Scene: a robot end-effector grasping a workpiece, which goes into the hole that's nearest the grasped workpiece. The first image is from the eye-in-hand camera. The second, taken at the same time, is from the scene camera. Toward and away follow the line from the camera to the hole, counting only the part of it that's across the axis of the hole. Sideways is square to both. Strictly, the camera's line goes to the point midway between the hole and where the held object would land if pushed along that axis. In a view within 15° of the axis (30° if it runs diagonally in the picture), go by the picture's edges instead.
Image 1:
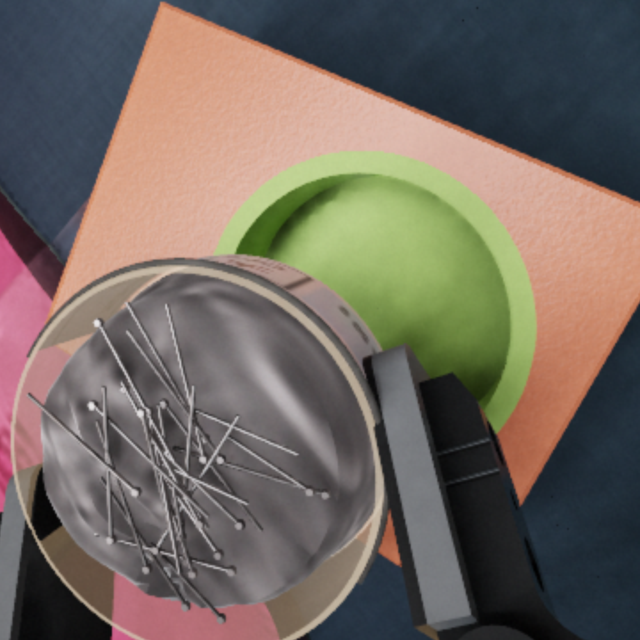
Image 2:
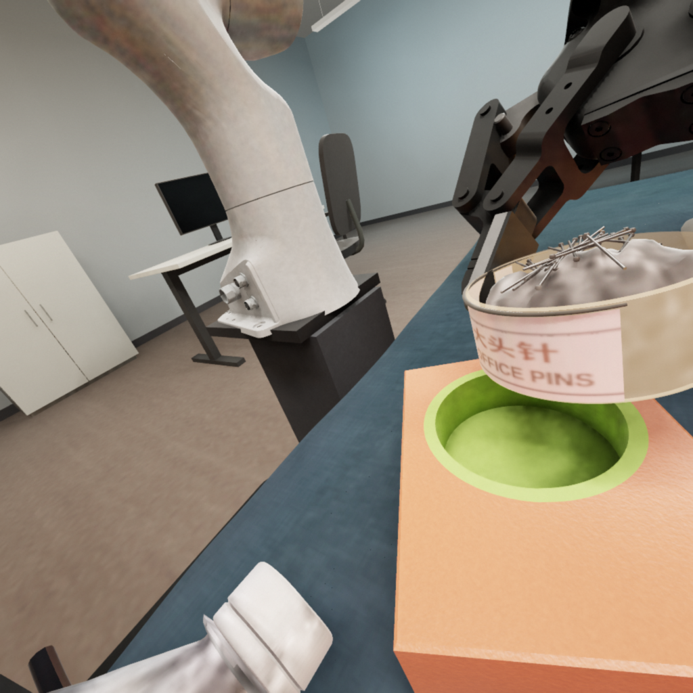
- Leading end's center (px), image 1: (237, 417)
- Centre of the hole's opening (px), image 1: (355, 321)
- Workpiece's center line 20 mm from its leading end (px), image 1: (194, 454)
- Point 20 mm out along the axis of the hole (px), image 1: (326, 338)
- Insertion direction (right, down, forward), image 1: [0.38, -0.08, 0.92]
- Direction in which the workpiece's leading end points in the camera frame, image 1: [0.28, -0.08, 0.96]
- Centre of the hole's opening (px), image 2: (519, 417)
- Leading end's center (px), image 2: (583, 347)
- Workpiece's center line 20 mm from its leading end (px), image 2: (577, 284)
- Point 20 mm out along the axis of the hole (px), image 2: (515, 372)
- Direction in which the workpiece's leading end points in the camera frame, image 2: [0.32, 0.88, 0.34]
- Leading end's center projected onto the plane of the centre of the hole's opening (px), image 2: (582, 424)
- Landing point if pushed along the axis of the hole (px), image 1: (294, 378)

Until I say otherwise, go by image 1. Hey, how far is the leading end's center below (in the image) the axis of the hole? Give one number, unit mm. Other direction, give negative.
13.4

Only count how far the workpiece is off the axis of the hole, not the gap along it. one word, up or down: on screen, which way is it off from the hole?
down

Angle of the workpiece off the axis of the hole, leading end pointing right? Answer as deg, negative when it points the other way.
-6

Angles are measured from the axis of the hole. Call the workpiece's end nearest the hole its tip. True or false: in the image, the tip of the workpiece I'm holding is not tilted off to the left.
False

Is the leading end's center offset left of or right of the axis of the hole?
Left

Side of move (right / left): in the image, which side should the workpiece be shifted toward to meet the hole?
Right

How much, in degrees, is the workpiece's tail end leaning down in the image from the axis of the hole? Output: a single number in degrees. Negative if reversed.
0

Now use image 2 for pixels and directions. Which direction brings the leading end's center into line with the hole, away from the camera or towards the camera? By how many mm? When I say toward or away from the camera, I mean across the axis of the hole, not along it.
1.4 mm away

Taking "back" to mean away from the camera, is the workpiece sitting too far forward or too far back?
too far forward
